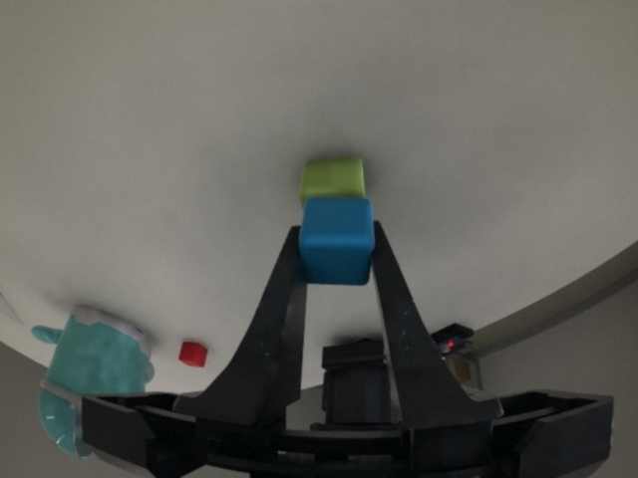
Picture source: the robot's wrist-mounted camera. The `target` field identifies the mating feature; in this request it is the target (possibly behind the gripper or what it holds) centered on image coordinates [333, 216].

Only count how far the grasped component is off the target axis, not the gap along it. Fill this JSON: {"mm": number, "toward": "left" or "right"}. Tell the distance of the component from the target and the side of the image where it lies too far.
{"mm": 1.9, "toward": "right"}
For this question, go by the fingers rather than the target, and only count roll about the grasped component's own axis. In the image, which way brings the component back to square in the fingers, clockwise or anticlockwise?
anticlockwise
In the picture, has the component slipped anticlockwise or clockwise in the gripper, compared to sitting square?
clockwise
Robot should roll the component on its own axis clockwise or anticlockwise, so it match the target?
anticlockwise
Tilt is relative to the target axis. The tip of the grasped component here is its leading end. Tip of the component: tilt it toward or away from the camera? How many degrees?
Toward, 5°
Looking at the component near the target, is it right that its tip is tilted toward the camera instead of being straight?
No
